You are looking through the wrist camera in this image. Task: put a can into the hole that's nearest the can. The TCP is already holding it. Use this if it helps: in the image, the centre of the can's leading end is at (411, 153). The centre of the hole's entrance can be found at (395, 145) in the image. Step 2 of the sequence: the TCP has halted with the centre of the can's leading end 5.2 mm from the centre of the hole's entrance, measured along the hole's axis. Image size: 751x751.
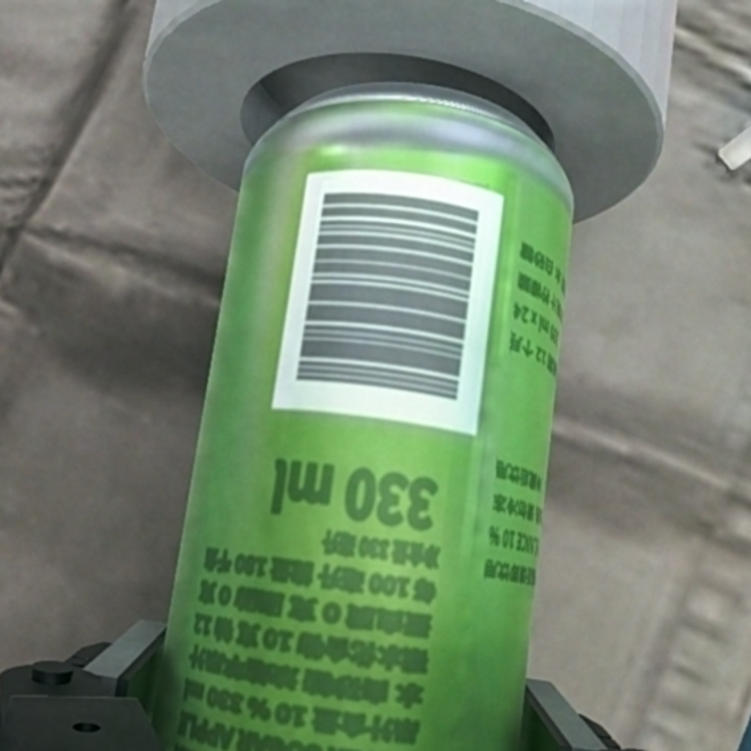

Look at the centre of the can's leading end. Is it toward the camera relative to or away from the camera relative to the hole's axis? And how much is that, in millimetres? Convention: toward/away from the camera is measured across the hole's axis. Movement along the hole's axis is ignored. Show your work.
Leading end at (411, 153), hole at (395, 145)
Gap along the axis ≈ 5.2 mm
Pushed straight in, it lands at (415, 126)
Its miss has a component of 21.7 px toward the camera
Scale that way ≈ 2.71 px/mm
Offset = 21.7 / 2.71 = 8.0 mm
Answer: 8.0 mm toward
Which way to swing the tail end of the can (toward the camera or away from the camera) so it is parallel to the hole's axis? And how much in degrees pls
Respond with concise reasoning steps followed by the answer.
Leading end at (411, 153)
50 mm back along its center line: (374, 431)
If it were straight, that would be at (370, 431)
The difference has a component of 0.1 px toward the camera
At about 0.95 px/mm, that's 0.1 / 0.95 = 0.1 mm
Its tail end leans asin(0.1 / 50) = 0° that way
Answer: 0 deg
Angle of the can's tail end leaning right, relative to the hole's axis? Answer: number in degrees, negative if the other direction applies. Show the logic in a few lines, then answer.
Leading end at (411, 153)
50 mm back along its center line: (374, 431)
If it were straight, that would be at (370, 431)
The difference has a component of 3.7 px right
At about 6.0 px/mm, that's 3.7 / 6.0 = 0.6 mm
Its tail end leans asin(0.6 / 50) = 1° that way, so its leading end points left
Answer: 1
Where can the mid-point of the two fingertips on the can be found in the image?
(334, 714)
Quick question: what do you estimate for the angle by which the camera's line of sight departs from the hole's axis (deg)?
63
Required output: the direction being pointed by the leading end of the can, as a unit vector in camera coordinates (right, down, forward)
[0.14, -0.98, 0.16]
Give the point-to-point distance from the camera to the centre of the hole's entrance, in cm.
17.2 cm
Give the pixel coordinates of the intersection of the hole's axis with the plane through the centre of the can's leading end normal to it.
(391, 171)
